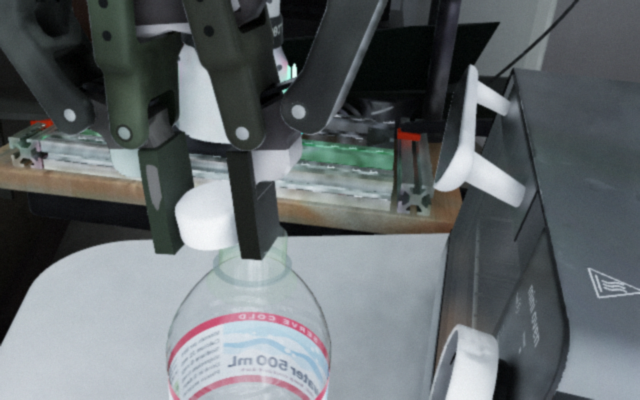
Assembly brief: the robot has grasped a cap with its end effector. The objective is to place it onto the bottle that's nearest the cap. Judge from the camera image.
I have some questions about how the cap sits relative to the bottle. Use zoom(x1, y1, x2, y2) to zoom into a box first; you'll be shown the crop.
zoom(110, 140, 350, 380)
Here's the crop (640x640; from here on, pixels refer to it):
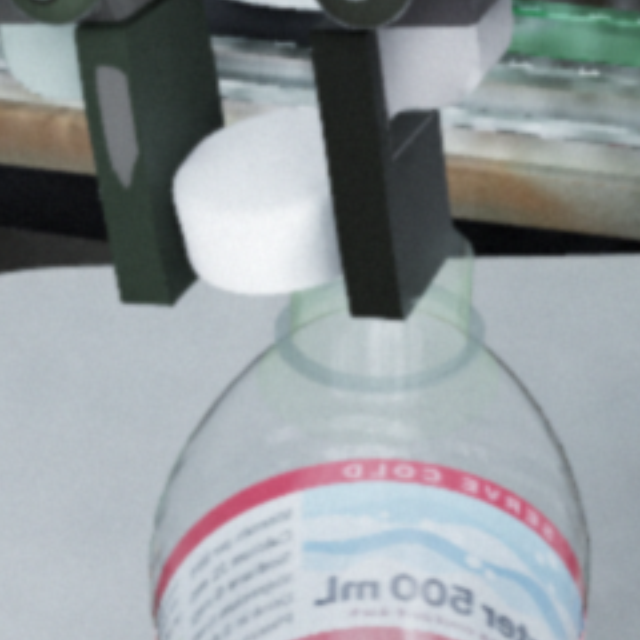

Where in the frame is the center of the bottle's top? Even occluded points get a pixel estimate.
(380, 325)

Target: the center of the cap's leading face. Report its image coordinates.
(291, 230)

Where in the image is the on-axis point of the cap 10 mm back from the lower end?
(276, 167)

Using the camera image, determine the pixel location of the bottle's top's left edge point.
(273, 326)

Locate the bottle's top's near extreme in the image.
(383, 385)

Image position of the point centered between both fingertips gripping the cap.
(295, 274)

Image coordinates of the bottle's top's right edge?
(485, 324)

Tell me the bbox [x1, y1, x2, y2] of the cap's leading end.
[189, 173, 394, 294]

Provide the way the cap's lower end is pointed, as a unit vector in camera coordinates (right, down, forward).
[0.10, 0.84, 0.53]

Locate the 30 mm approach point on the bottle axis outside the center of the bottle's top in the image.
(385, 121)

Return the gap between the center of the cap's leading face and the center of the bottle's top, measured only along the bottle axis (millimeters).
11.9

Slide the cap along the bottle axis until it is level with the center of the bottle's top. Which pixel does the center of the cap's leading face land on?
(292, 307)

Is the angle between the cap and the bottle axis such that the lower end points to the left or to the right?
right

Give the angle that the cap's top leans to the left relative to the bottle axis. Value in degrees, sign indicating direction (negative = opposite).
11

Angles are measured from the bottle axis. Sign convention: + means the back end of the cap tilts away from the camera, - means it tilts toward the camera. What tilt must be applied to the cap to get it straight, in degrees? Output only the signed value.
+6

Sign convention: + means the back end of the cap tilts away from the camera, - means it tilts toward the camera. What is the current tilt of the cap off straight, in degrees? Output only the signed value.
-6

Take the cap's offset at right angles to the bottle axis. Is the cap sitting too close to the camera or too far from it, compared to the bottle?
Too far

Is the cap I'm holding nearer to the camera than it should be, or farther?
It's farther than it should be.
